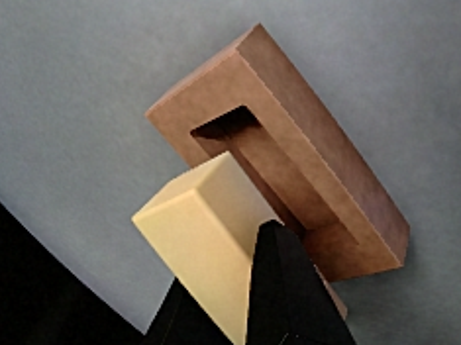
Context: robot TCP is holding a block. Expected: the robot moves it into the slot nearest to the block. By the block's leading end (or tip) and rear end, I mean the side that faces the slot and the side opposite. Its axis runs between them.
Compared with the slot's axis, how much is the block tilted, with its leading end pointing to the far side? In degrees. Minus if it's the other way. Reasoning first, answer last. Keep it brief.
Leading end at [262, 247]
20 mm back along its center line: [236, 293]
If it were straight, that would be at [232, 303]
The difference has a component of 8.8 px to the near side
At about 1.85 px/mm, that's 8.8 / 1.85 = 4.8 mm
Its rear end leans asin(4.8 / 20) = 14° that way, so its leading end points to the far side
Answer: 14
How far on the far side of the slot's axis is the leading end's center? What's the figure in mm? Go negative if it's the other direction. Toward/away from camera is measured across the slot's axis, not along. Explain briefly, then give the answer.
Leading end at [262, 247], slot at [276, 190]
Gap along the axis ≈ 25.6 mm
Pushed straight in, it lands at [291, 188]
Its miss has a component of 8.5 px to the near side
Scale that way ≈ 2.13 px/mm
Offset = 8.5 / 2.13 = 4.0 mm
Answer: -4.0
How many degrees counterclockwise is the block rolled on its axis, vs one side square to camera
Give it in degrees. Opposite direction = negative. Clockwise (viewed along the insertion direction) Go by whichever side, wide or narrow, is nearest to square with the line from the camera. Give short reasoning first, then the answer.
Across its leading end, its midline runs from [198, 162] to [316, 318]
Square to the camera, that would run from [170, 198] to [355, 293]
So it's rolled about 32° clockwise
Answer: -32
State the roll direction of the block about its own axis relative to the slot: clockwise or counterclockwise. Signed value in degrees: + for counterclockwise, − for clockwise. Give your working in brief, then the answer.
Across its leading end, its midline runs from [198, 162] to [316, 318]
Matched to the slot, that would run from [200, 161] to [314, 319]
So it's rolled about 1° counterclockwise
Answer: 1
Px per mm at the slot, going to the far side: 2.1
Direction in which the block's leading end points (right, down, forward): [0.43, -0.31, 0.85]
